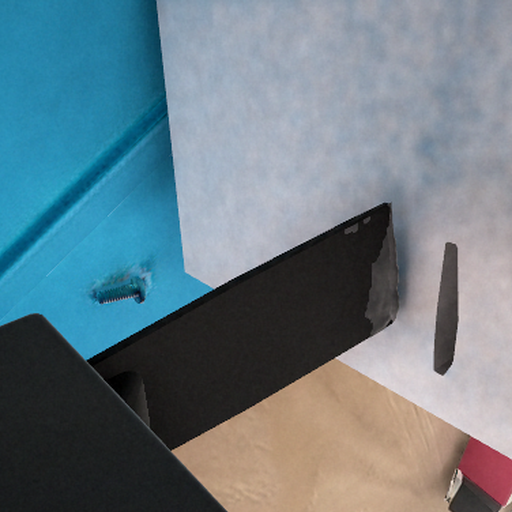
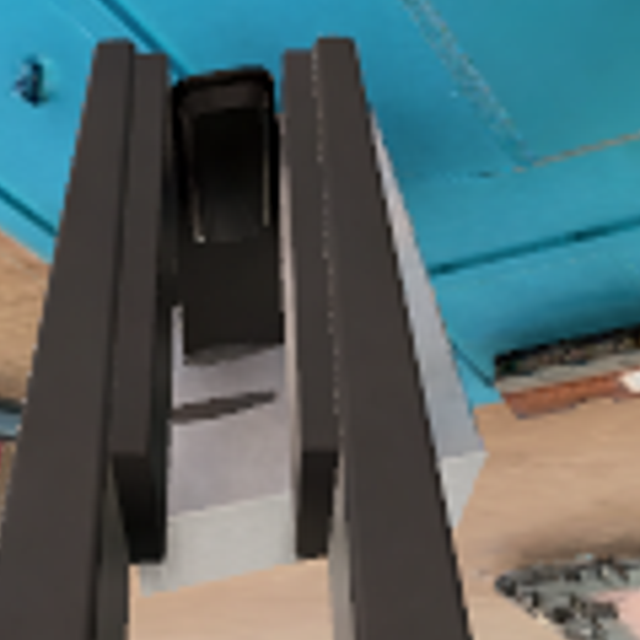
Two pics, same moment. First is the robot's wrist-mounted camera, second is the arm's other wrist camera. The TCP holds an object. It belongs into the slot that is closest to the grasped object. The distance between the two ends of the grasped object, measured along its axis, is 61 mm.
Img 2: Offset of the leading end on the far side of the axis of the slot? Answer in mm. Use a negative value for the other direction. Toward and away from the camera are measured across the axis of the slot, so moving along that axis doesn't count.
+6.6
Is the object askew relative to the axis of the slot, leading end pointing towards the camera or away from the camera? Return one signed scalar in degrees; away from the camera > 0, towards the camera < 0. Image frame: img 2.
-0.7
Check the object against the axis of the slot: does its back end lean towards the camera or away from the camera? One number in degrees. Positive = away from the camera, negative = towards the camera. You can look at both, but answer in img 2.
+0.7
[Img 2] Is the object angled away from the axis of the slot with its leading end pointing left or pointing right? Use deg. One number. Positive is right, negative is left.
+1.0
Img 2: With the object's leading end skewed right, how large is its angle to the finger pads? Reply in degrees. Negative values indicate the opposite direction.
+0.5
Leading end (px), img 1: [398, 263]
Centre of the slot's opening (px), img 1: [447, 312]
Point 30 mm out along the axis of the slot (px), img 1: [217, 455]
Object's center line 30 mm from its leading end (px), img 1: [160, 395]
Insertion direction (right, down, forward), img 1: [0.75, -0.40, 0.53]
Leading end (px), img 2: [238, 357]
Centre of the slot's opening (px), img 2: [220, 407]
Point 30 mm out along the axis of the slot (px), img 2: [216, 300]
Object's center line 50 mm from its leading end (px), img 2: [228, 143]
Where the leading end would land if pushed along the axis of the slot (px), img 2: [238, 359]
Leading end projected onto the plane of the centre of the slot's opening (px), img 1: [402, 260]
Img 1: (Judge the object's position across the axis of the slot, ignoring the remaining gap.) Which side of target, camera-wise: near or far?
Far.
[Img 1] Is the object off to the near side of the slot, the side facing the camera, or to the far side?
far
